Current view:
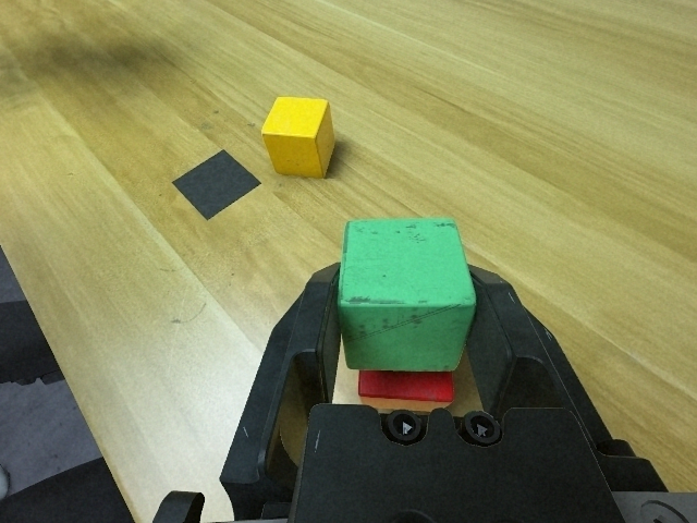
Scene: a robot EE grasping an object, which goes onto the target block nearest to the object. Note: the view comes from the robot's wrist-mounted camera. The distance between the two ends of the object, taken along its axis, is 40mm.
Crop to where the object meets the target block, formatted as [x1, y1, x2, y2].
[220, 210, 480, 470]
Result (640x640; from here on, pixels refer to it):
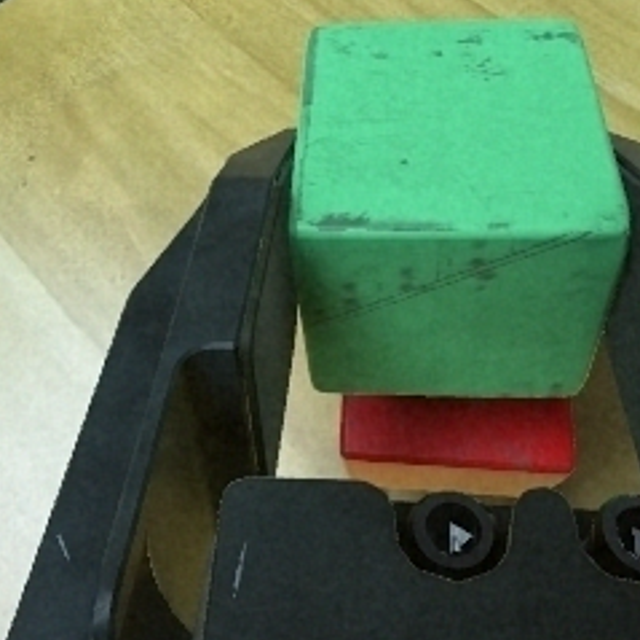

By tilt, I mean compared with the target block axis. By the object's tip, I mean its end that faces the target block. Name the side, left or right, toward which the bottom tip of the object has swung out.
right

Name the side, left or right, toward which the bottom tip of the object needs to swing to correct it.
left

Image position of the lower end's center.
(438, 285)

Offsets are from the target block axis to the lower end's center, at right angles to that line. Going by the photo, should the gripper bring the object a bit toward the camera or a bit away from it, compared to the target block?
A bit toward the camera, 4.5 mm.

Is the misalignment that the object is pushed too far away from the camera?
Yes

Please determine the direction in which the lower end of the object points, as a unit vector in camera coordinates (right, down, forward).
[0.07, 0.71, 0.70]

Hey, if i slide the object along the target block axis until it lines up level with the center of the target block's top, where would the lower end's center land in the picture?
(433, 316)

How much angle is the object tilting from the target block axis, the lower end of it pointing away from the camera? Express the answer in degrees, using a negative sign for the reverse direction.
-15

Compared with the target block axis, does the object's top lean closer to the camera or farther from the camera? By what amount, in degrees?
15° farther

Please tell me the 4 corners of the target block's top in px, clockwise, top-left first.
(348, 237), (561, 245), (579, 473), (337, 458)

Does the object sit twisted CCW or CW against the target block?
It sits twisted 2° CCW.

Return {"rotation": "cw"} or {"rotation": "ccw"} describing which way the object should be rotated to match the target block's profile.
{"rotation": "cw"}

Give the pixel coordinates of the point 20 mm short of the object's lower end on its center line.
(442, 208)

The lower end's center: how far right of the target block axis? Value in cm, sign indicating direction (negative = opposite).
-0.48

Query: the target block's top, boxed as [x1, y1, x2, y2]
[337, 237, 579, 473]

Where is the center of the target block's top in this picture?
(455, 346)
